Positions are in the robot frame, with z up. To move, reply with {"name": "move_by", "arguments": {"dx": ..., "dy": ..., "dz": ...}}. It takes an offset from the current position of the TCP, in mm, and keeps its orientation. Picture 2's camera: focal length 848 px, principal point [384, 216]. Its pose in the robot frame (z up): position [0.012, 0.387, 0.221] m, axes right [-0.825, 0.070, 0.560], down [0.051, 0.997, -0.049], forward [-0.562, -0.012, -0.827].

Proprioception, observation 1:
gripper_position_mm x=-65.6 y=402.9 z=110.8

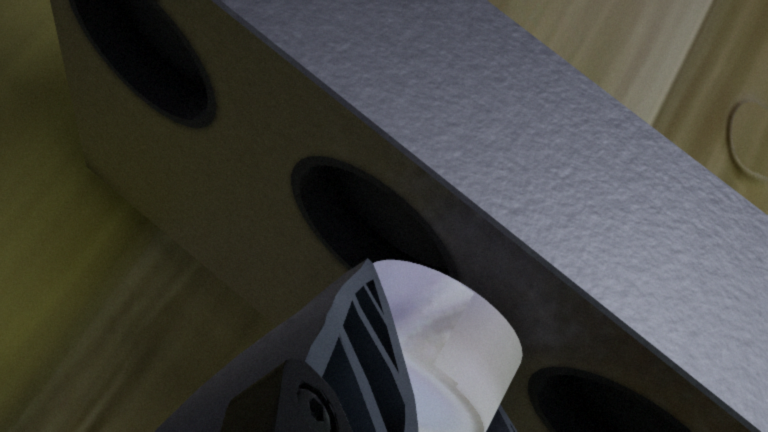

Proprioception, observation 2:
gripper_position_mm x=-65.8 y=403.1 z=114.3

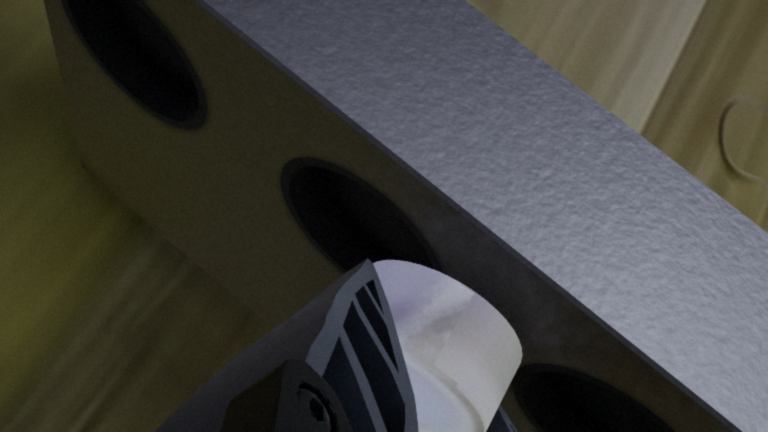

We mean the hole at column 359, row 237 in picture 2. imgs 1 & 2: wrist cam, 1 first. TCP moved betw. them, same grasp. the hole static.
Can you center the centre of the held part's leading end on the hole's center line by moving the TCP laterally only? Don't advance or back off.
{"name": "move_by", "arguments": {"dx": 7.5, "dy": -9.3, "dz": -16.5}}
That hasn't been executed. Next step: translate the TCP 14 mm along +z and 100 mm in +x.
{"name": "move_by", "arguments": {"dx": 100.0, "dy": 0.0, "dz": 14.0}}
